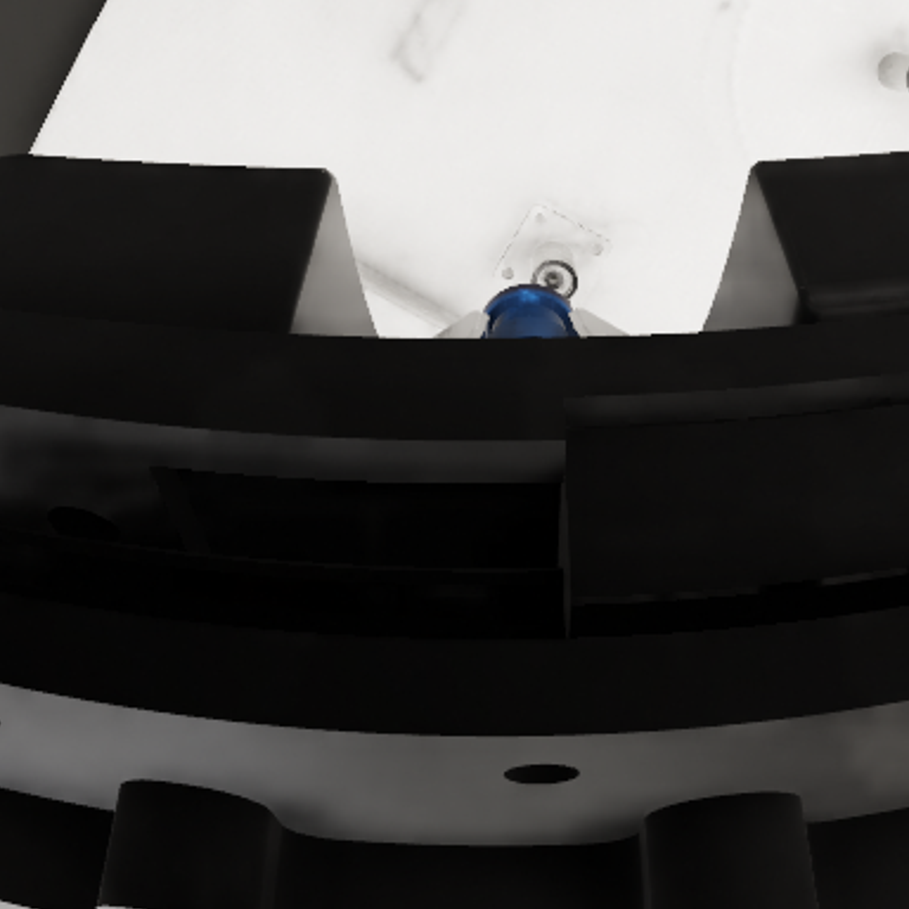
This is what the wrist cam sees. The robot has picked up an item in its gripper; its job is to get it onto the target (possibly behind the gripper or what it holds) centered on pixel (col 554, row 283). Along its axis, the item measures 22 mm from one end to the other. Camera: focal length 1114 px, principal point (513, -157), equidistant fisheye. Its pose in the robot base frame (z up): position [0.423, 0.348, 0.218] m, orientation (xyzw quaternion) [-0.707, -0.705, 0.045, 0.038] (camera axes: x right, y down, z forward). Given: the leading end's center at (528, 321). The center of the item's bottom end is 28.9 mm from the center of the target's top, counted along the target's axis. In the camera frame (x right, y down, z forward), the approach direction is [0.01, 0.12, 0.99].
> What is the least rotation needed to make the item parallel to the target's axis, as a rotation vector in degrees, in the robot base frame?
[1, -14, 0]
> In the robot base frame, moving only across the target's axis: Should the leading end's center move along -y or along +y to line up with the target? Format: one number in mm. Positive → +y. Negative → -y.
4.7
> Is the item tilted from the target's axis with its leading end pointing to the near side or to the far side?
near side
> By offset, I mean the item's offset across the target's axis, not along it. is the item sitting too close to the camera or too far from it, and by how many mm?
too close to the camera, 2.3 mm
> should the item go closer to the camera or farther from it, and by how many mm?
farther from the camera, 2.3 mm
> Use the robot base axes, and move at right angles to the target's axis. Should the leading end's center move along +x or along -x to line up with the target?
+x
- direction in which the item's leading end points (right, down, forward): [0.00, -0.13, 0.99]
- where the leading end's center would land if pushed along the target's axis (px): (527, 272)
